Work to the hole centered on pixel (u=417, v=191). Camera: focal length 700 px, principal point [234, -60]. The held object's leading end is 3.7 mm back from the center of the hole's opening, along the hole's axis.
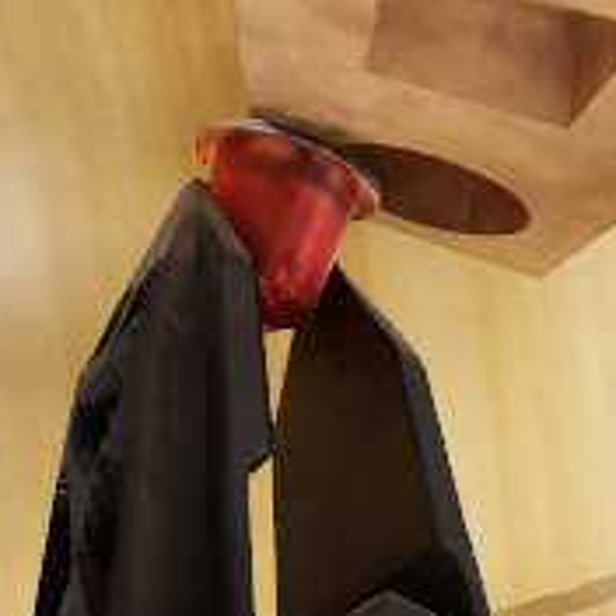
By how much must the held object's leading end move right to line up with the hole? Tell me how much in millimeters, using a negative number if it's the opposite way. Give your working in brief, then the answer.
Leading end at [285, 169], hole at [417, 191]
Gap along the axis ≈ 3.7 mm
Pushed straight in, it lands at [291, 150]
Its miss has a component of 132.8 px left
Scale that way ≈ 5.42 px/mm
Offset = 132.8 / 5.42 = 24.5 mm
=> +24.5

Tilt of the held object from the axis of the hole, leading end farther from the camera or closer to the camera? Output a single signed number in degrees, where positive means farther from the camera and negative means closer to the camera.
+6

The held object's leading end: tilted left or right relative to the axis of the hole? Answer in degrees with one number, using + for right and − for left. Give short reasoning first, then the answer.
Leading end at [285, 169]
10 mm back along its center line: [270, 218]
If it were straight, that would be at [269, 220]
The difference has a component of 0.6 px right
At about 5.49 px/mm, that's 0.6 / 5.49 = 0.1 mm
Its rear end leans asin(0.1 / 10) = 1° that way, so its leading end points left
=> -1
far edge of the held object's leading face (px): [282, 205]
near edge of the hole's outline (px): [436, 156]
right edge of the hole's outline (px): [526, 228]
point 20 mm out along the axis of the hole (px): [394, 304]
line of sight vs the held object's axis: 67 degrees
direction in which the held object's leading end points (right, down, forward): [0.33, -0.72, 0.61]
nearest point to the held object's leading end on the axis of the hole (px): [413, 211]
